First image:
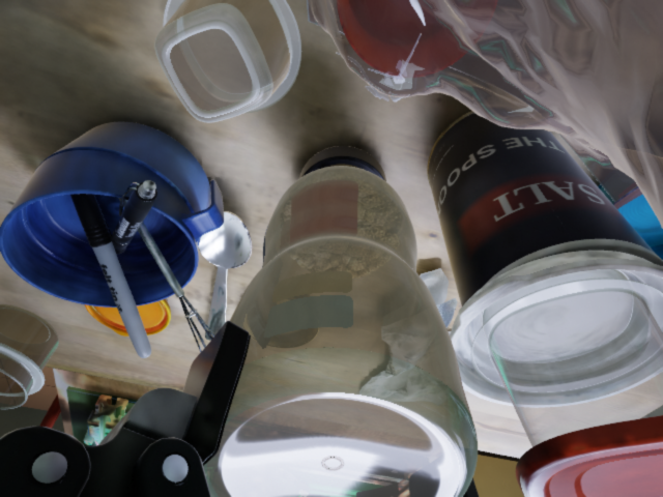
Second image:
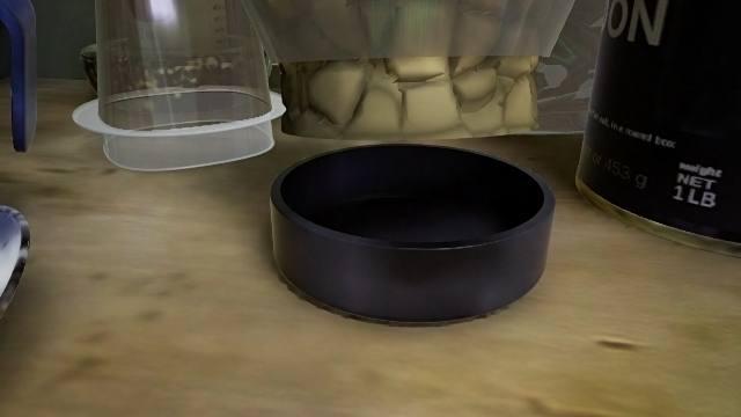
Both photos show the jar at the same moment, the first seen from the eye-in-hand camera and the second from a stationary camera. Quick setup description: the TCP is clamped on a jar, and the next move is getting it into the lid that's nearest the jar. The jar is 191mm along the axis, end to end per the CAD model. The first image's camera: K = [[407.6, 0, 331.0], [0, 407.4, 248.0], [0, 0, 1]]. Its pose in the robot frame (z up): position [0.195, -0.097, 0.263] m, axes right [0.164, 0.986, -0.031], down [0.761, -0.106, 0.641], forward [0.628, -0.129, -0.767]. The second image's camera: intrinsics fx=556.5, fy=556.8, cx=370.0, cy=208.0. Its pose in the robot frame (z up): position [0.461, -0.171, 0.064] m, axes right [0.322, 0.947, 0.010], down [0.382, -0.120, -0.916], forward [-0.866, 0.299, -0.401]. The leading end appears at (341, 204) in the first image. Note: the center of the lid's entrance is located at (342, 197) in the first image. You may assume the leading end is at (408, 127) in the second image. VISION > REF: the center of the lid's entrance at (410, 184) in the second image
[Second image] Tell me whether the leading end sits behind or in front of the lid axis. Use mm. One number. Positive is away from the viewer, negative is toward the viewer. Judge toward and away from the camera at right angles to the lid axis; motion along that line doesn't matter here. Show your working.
The second image: leading end at (408, 127), lid at (410, 184)
The first image: leading end at (341, 204), lid at (342, 197)
Let g be the gap along the axis, d the offset away from the second image's camera, and s the offset to the right in the second image
s ≈ -1.0 mm
In the second image it looks 12.9 mm out along the axis: 0.93 g + 0.36 d = 12.9
In the first image it looks 4.7 mm out along the axis: 0.54 g - 0.82 d + 0.2 s = 4.7
Solving: g = 12.9 mm, d = 2.5 mm
Final answer: 2.5
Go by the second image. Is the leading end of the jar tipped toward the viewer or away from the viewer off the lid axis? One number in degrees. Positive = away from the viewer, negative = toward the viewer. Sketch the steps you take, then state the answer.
If it were straight, the jar would be seen about 75° from end-on
It's seen about 85° from end-on
Its tail end leans 85 - 75 = 10° away from the viewer, so its leading end points toward the viewer
Final answer: -10
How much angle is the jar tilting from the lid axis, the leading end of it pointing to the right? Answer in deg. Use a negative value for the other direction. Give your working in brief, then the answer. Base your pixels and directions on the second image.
Leading end at (408, 127)
20 mm back along its center line: (408, 34)
If it were straight, that would be at (411, 35)
The difference has a component of 3.8 px to the left
At about 4.65 px/mm, that's 3.8 / 4.65 = 0.8 mm
Its tail end leans asin(0.8 / 20) = 2° that way, so its leading end points to the right
Final answer: 2
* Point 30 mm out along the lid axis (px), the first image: (341, 222)
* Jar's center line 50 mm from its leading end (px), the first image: (341, 238)
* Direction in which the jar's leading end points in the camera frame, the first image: [0.03, -0.49, 0.87]
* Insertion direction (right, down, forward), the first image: [0.03, -0.64, 0.77]
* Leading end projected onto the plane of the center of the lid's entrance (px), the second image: (406, 180)
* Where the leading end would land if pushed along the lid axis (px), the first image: (341, 194)
